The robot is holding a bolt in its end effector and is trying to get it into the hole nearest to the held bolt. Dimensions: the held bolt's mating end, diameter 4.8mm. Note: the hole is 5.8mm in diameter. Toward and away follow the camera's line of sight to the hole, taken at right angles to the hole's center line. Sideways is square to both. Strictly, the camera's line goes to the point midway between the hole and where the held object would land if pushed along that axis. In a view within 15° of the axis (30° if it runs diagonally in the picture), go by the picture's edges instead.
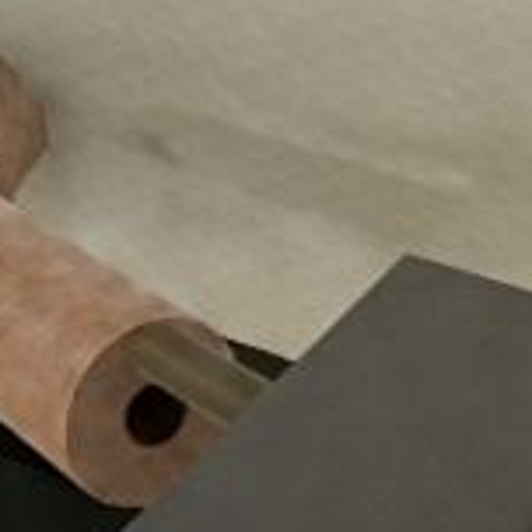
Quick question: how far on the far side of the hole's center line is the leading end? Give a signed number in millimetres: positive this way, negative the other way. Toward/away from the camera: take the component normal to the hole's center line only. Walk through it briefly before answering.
Leading end at (155, 349), hole at (156, 413)
Gap along the axis ≈ 4.8 mm
Pushed straight in, it lands at (127, 330)
Its miss has a component of 71.1 px to the near side
Scale that way ≈ 9.45 px/mm
Offset = 71.1 / 9.45 = 7.5 mm
Answer: -7.5
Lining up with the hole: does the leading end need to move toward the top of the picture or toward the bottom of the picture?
Down
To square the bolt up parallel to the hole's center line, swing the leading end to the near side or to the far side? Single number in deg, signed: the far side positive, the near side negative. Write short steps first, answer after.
Leading end at (155, 349)
10 mm back along its center line: (220, 388)
If it were straight, that would be at (217, 390)
The difference has a component of 1.2 px to the far side
At about 10.0 px/mm, that's 1.2 / 10.0 = 0.1 mm
Its tail end leans asin(0.1 / 10) = 1° that way, so its leading end points to the near side
Answer: +1
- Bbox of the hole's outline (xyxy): [126, 381, 185, 445]
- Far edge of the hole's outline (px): (178, 428)
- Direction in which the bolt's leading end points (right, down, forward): [-0.60, -0.25, 0.76]
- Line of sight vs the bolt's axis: 37°
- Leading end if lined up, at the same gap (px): (183, 433)
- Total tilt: 2°
